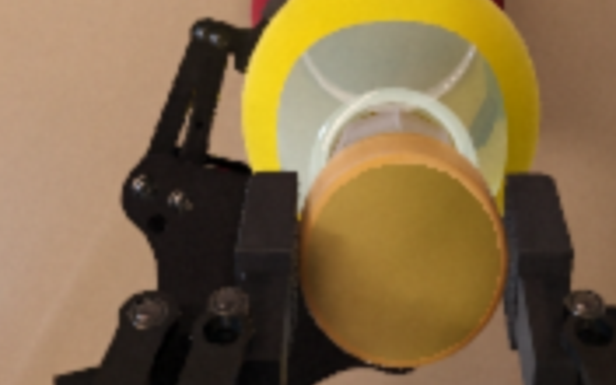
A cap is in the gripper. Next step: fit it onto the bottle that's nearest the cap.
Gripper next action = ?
Tilt the cap's back end 6° away from the viewer, pivoting on its leading end. Shift the cap 2.7 mm away from the viewer. Then guide it straight on.
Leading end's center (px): (399, 233)
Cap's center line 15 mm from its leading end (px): (403, 258)
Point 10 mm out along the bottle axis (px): (396, 213)
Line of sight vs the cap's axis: 13°
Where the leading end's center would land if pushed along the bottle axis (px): (396, 180)
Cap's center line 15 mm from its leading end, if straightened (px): (401, 269)
